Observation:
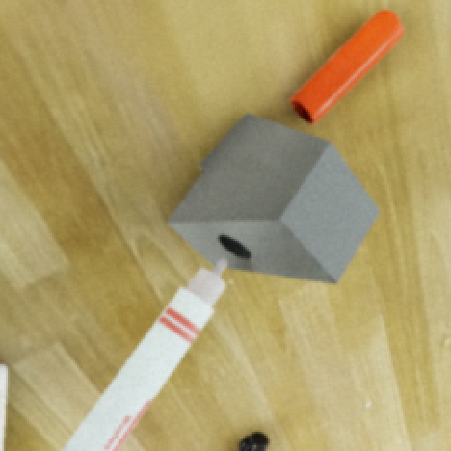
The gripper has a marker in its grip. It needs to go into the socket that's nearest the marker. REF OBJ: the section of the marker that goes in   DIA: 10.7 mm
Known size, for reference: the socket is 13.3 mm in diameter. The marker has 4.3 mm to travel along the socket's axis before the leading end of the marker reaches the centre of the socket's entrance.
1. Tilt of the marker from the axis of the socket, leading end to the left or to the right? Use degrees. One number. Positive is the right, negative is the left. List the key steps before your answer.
Leading end at [225, 259]
50 mm back along its center line: [140, 379]
If it were straight, that would be at [143, 381]
The difference has a component of 3.6 px to the left
At about 3.05 px/mm, that's 3.6 / 3.05 = 1.2 mm
Its tail end leans asin(1.2 / 50) = 1° that way, so its leading end points to the right
Final answer: 1
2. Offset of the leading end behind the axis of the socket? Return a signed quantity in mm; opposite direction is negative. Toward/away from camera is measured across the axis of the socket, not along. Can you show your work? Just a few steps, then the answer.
Leading end at [225, 259], socket at [234, 247]
Gap along the axis ≈ 4.3 mm
Pushed straight in, it lands at [232, 249]
Its miss has a component of 2.9 px away from the viewer
Scale that way ≈ 0.94 px/mm
Offset = 2.9 / 0.94 = 3.1 mm
Final answer: 3.1
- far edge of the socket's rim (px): [231, 252]
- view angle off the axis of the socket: 71°
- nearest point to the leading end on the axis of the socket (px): [228, 257]
